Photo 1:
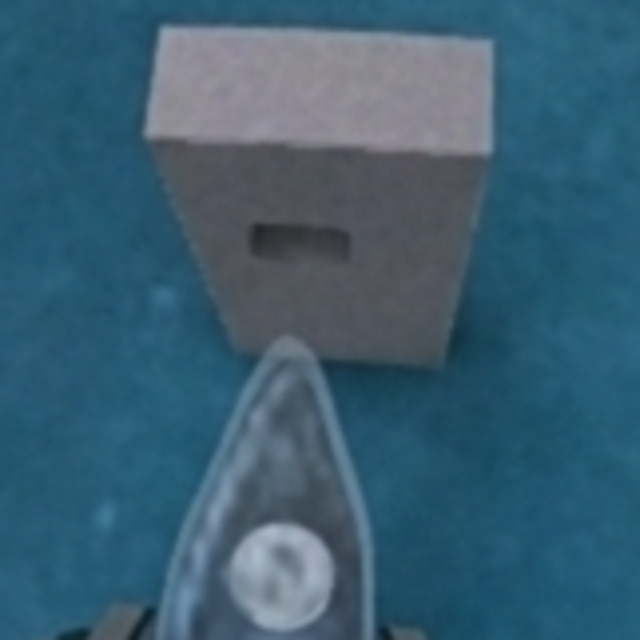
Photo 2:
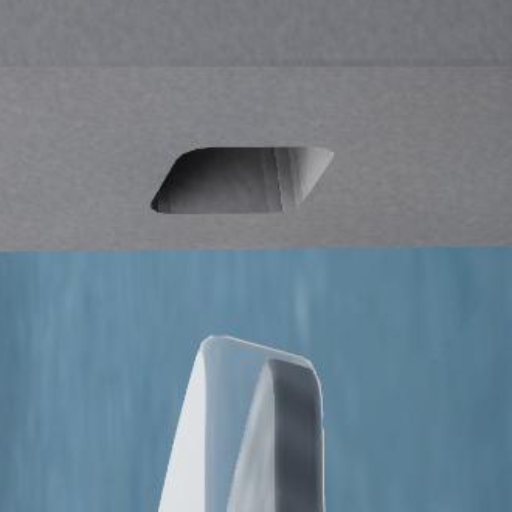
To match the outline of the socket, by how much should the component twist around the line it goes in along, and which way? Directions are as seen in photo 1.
Anticlockwise, 6°.
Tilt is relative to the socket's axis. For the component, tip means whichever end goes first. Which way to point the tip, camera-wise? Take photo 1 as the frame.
Toward the camera.
